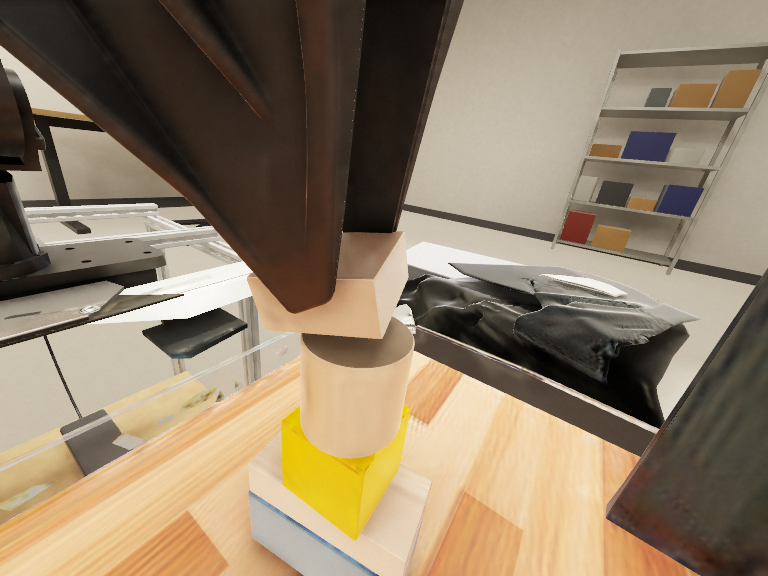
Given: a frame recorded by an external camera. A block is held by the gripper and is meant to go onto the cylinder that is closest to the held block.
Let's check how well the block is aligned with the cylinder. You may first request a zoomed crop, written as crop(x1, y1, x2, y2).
crop(180, 160, 480, 460)
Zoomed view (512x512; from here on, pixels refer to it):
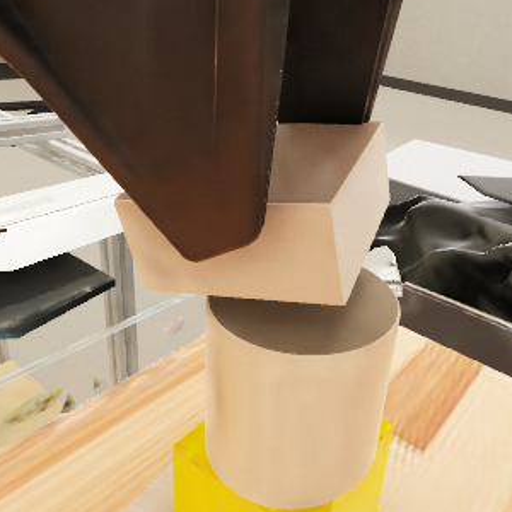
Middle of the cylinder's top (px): (305, 294)
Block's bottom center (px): (280, 242)
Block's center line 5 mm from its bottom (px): (274, 213)
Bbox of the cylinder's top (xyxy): [205, 251, 401, 356]
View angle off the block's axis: 61°
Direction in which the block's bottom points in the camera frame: [0.11, 0.88, 0.46]
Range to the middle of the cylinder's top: 8.3 cm

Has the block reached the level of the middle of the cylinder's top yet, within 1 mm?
No

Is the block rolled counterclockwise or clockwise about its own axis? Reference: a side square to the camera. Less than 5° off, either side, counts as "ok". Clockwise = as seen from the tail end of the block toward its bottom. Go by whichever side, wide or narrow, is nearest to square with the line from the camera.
Clockwise

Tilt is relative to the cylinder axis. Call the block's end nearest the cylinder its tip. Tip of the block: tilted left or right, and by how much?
Right by 13°

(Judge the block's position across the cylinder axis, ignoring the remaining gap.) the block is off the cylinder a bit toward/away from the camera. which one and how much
away, 1.8 mm

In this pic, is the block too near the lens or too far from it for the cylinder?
Too far

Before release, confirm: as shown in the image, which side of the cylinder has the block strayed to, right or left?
Left

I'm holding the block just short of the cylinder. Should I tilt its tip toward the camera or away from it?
Toward the camera.

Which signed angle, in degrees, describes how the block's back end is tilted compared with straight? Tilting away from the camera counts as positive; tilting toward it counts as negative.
-4°
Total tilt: 13°
